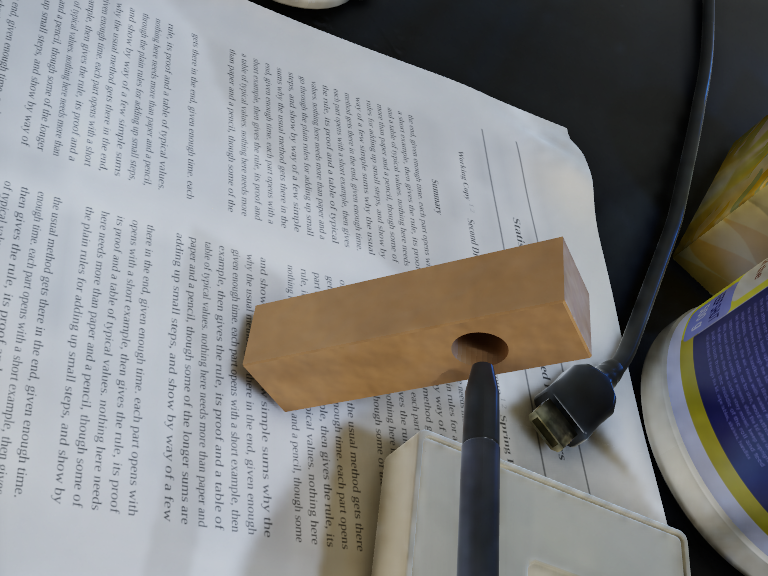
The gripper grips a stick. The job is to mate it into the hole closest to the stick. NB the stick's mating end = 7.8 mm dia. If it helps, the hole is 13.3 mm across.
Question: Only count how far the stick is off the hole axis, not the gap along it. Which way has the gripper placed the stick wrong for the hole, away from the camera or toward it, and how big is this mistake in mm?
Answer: Toward the camera, 1.9 mm.
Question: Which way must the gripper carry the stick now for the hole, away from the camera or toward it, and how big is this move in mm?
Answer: Away from the camera, 1.9 mm.
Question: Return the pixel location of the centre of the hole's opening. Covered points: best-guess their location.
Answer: [479, 349]
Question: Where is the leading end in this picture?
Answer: [482, 364]
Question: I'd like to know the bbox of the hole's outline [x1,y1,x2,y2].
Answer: [451, 332, 508, 366]
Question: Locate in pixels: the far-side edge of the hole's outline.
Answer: [479, 366]
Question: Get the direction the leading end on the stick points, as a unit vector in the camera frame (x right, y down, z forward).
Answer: [0.08, -0.77, 0.63]
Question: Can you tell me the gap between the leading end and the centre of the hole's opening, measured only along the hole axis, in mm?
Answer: 5.5
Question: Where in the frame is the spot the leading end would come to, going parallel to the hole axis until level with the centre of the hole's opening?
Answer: [483, 345]
